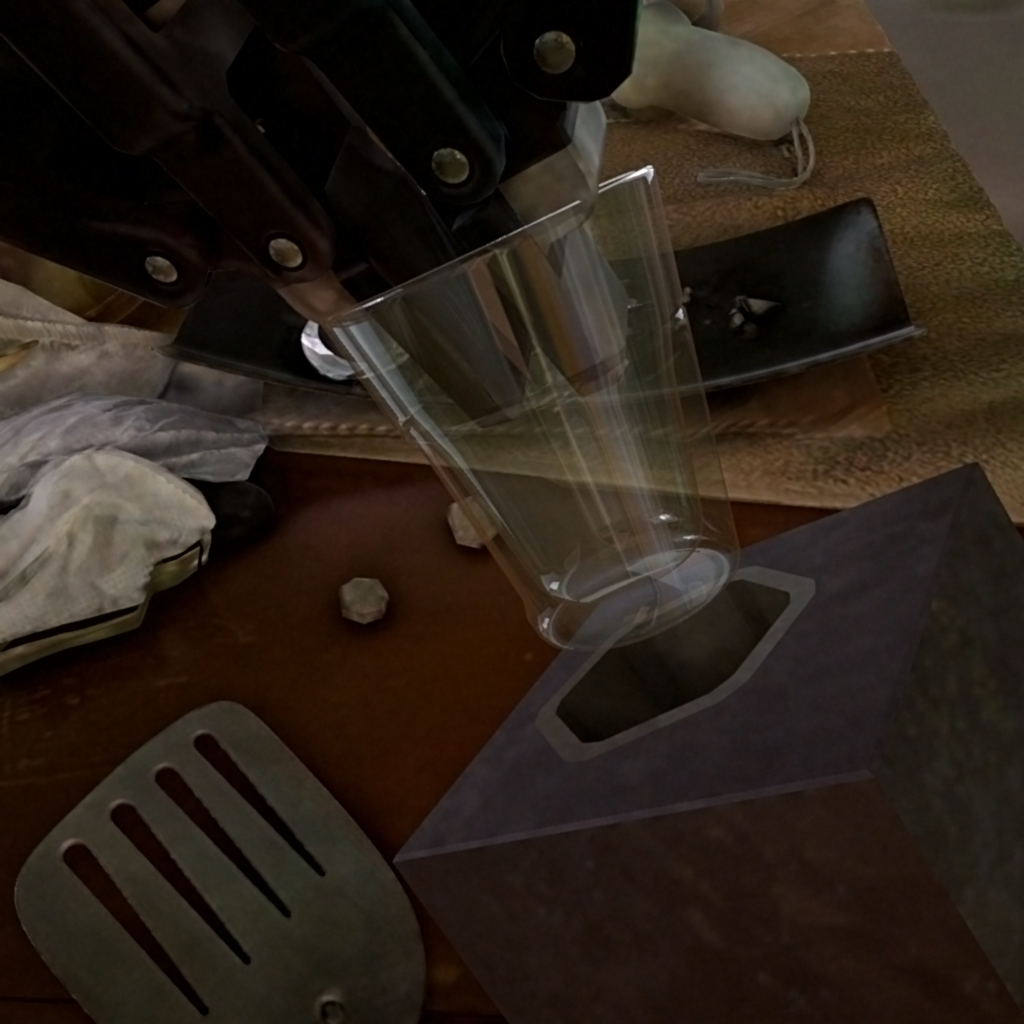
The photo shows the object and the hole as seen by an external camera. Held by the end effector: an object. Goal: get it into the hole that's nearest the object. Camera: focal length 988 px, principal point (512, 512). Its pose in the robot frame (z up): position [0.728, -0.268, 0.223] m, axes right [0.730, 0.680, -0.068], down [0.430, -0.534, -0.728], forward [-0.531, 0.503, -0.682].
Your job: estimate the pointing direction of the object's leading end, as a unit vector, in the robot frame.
[0.53, -0.05, -0.85]
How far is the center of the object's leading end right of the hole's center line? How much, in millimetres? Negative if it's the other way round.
+1.5
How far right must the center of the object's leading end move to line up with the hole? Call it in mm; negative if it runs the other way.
-1.5
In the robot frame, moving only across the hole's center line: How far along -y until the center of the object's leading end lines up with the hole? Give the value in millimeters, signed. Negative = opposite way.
-0.3
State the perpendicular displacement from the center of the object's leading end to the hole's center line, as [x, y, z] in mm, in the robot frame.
[-2.3, 0.3, -2.1]
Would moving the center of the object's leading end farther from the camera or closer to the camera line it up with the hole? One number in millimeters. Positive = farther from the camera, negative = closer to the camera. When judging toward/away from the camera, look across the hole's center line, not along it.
+2.7
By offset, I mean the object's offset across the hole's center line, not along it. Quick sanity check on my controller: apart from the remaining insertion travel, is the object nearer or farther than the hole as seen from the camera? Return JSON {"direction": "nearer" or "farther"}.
{"direction": "nearer"}
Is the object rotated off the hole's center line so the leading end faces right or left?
Left
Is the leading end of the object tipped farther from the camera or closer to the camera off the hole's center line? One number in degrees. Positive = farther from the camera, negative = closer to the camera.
+7.2
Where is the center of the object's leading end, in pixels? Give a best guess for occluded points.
(639, 595)
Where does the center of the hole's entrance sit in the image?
(667, 655)
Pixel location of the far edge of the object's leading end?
(619, 561)
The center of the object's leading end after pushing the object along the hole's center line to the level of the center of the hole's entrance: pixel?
(678, 655)
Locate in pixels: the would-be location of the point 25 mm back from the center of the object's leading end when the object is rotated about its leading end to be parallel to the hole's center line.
(559, 469)
